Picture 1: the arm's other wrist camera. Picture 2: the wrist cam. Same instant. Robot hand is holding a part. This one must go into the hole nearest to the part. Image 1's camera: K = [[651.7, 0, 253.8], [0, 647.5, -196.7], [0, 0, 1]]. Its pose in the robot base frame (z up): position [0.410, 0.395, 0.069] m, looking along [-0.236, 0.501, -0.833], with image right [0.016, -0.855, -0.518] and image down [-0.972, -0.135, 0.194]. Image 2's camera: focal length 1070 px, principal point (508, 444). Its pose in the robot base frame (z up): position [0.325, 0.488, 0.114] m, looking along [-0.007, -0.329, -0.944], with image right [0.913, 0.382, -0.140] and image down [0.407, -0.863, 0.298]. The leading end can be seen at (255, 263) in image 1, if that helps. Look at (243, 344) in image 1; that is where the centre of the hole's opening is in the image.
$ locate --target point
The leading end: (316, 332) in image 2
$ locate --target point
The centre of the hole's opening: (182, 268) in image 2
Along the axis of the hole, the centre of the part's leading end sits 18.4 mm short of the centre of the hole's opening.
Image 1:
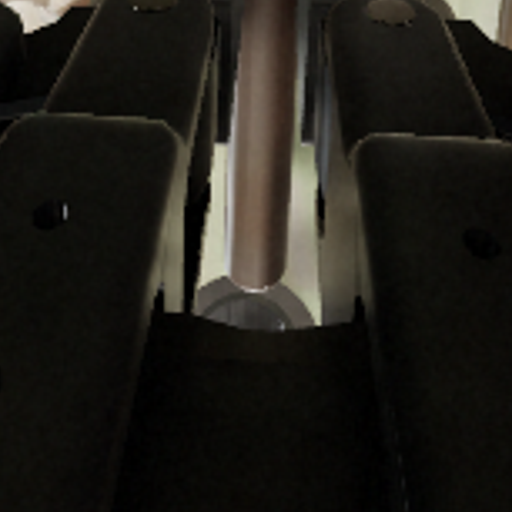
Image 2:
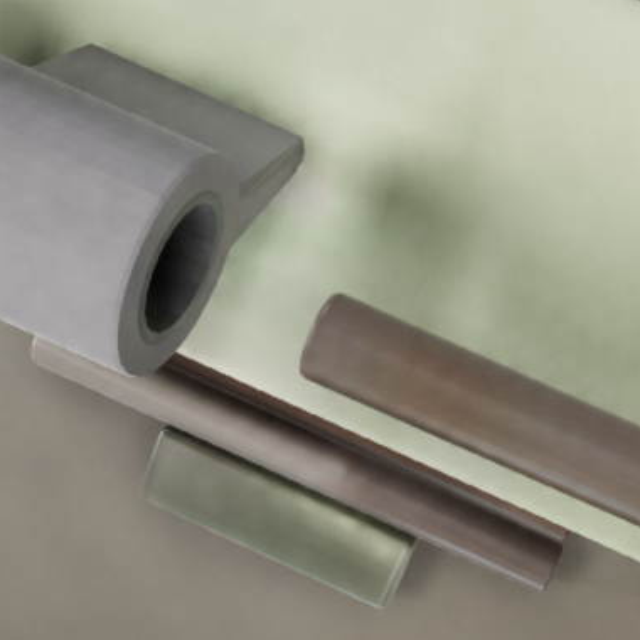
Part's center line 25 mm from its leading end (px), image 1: (259, 151)
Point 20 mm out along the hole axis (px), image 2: (326, 332)
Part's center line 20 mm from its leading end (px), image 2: (458, 395)
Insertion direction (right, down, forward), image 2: [-0.91, -0.41, 0.01]
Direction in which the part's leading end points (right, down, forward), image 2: [-0.91, -0.41, -0.02]
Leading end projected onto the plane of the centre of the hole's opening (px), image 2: (186, 274)
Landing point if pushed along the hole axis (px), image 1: (253, 339)
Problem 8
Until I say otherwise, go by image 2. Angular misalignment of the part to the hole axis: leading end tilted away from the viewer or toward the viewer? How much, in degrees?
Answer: 1° toward
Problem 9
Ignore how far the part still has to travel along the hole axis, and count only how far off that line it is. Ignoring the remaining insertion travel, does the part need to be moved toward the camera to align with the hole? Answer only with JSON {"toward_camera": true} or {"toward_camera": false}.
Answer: {"toward_camera": true}
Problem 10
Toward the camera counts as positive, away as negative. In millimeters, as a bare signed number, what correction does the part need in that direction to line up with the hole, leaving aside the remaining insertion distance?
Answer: 2
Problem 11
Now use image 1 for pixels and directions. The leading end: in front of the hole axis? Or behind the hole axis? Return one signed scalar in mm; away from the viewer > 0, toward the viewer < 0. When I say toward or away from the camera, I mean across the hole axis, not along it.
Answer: 1
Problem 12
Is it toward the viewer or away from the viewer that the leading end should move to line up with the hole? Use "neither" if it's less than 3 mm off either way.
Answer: neither
